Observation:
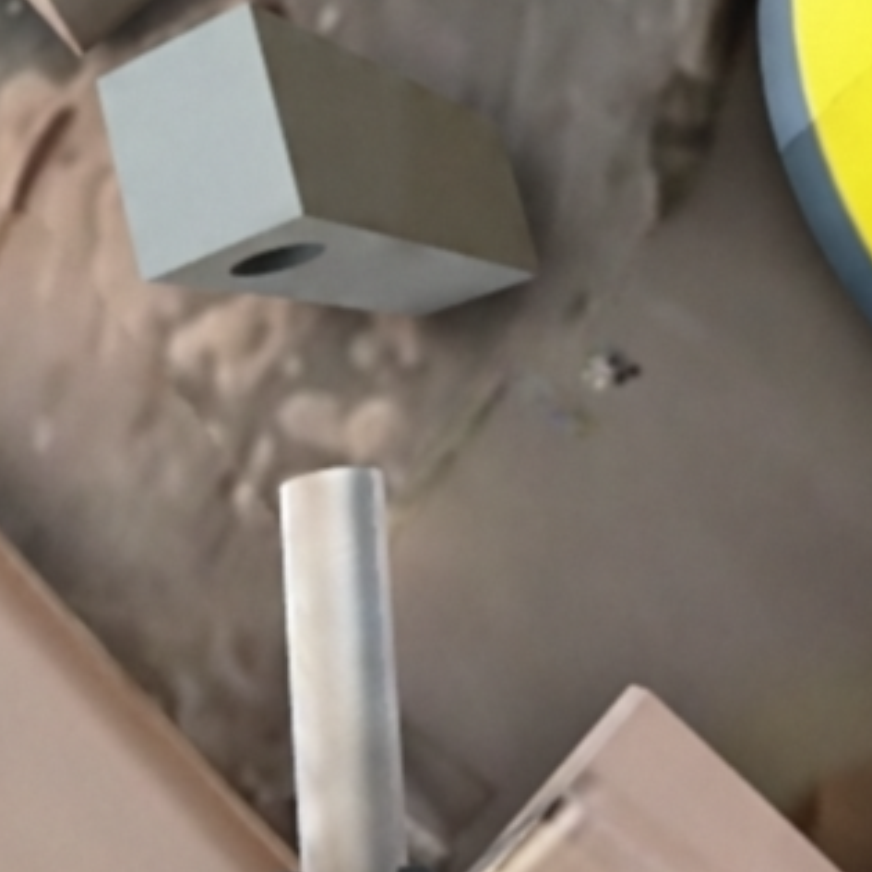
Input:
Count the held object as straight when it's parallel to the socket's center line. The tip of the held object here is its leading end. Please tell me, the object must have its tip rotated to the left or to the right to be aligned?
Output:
To the left.
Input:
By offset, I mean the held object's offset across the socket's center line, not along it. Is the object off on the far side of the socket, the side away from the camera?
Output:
No
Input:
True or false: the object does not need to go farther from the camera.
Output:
False
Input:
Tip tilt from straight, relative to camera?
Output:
11° away from the camera.
